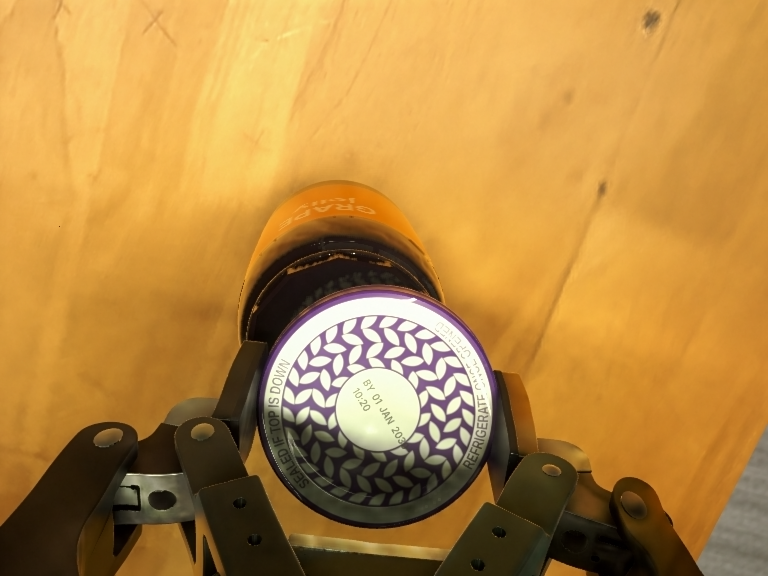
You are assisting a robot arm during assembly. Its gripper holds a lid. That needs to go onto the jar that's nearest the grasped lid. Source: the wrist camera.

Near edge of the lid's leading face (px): (364, 285)
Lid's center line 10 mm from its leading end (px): (377, 411)
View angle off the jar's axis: 22.2 degrees
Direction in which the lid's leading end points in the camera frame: [-0.01, -0.07, 1.00]
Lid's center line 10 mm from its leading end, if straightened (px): (380, 419)
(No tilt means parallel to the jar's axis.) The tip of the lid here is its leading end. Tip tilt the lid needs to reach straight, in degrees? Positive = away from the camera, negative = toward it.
-13.0°
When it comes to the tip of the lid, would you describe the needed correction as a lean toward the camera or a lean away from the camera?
Toward
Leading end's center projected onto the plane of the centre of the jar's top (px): (373, 379)
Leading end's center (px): (377, 402)
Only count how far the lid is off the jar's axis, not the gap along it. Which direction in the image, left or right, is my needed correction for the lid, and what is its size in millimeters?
Left, 7.5 mm
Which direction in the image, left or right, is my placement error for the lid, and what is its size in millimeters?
Right, 7.5 mm
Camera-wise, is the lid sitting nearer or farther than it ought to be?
farther
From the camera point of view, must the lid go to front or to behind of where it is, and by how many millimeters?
To front, 9.2 mm
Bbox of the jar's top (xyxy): [245, 259, 443, 442]
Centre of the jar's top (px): (345, 354)
